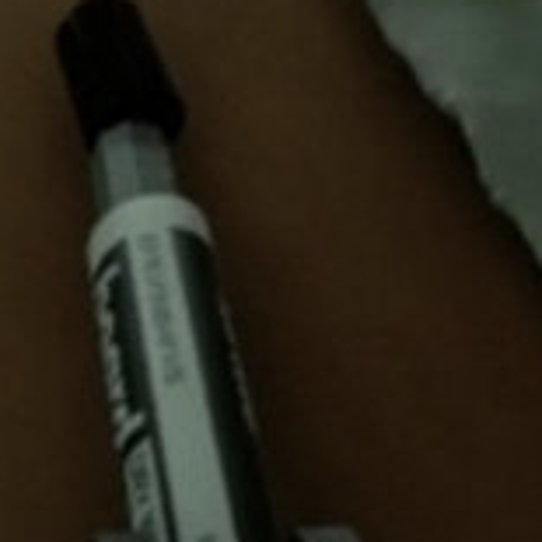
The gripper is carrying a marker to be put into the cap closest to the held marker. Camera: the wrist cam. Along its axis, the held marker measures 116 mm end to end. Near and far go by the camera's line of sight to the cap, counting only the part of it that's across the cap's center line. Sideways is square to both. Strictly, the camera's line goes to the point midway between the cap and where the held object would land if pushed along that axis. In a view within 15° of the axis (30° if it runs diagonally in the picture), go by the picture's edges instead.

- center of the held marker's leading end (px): [131, 155]
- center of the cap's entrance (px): [135, 130]
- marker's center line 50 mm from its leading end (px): [168, 347]
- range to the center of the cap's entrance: 25.2 cm
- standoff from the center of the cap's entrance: 4 mm
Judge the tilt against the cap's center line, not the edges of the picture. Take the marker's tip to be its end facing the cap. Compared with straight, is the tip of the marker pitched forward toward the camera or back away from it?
The tip is pitched back away from the camera.
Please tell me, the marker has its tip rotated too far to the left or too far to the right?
Too far to the right.
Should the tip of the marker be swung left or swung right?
It should be swung left.
